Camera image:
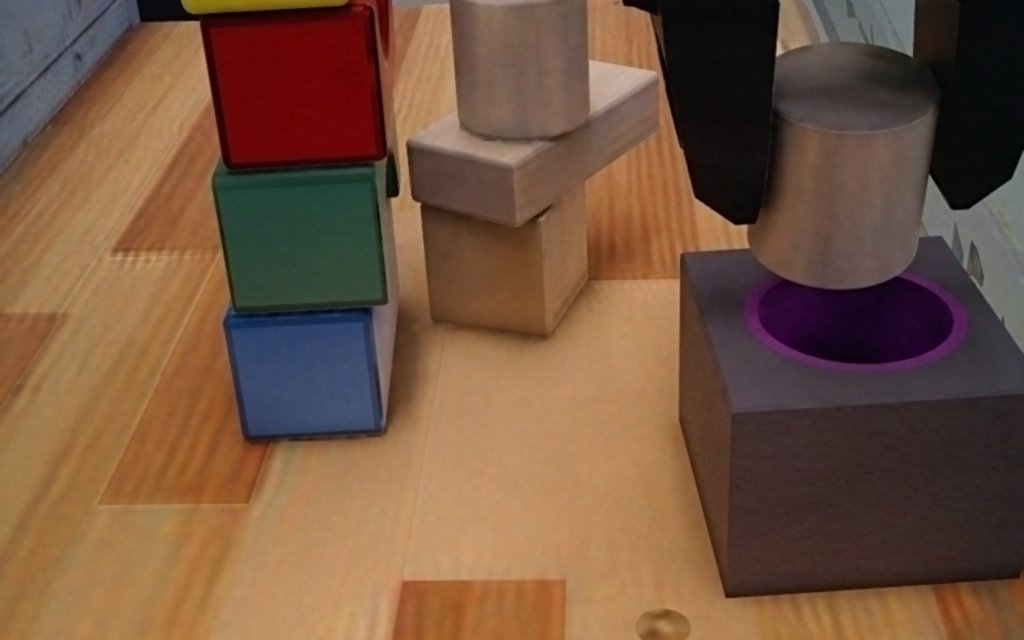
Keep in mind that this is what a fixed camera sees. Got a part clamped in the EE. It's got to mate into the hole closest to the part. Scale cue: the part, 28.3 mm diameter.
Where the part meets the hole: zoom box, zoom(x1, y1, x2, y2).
zoom(564, 0, 1024, 460)
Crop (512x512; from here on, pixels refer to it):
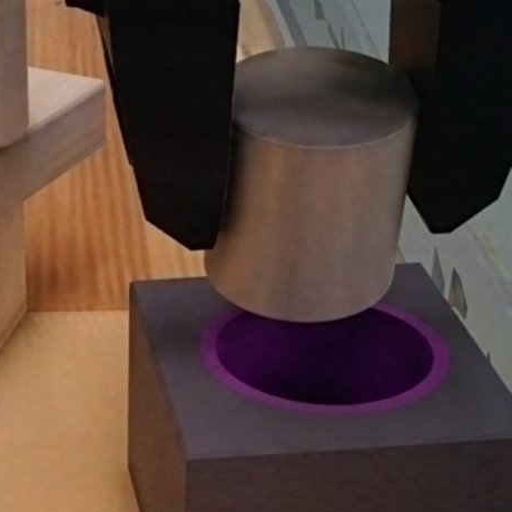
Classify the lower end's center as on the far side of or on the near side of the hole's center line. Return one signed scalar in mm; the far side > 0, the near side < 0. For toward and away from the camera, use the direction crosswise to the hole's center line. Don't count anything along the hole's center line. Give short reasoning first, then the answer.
Lower end at (297, 267), hole at (322, 349)
Gap along the axis ≈ 10.8 mm
Pushed straight in, it lands at (293, 329)
Its miss has a component of 18.0 px to the far side
Scale that way ≈ 3.14 px/mm
Offset = 18.0 / 3.14 = 5.7 mm
Answer: +5.7
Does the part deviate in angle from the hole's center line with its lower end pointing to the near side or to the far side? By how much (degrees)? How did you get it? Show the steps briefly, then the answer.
If it were straight, the part would be seen about 64° from end-on
It's seen about 55° from end-on
Its upper end leans 64 - 55 = 9° to the near side, so its lower end points to the far side
Answer: far side, 9 degrees
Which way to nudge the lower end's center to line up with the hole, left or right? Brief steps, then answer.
Lower end at (297, 267), hole at (322, 349)
Gap along the axis ≈ 10.8 mm
Pushed straight in, it lands at (293, 329)
Its miss has a component of 31.2 px left
Scale that way ≈ 6.64 px/mm
Offset = 31.2 / 6.64 = 4.7 mm
Answer: right
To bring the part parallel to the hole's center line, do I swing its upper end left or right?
left
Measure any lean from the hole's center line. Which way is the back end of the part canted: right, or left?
It's canted right.
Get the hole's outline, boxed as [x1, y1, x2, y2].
[215, 299, 433, 404]
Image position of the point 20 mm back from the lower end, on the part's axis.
(309, 155)
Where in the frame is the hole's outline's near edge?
(319, 404)
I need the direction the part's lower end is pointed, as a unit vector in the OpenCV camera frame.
[0.05, 0.78, 0.63]
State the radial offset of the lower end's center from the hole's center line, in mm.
7.4 mm
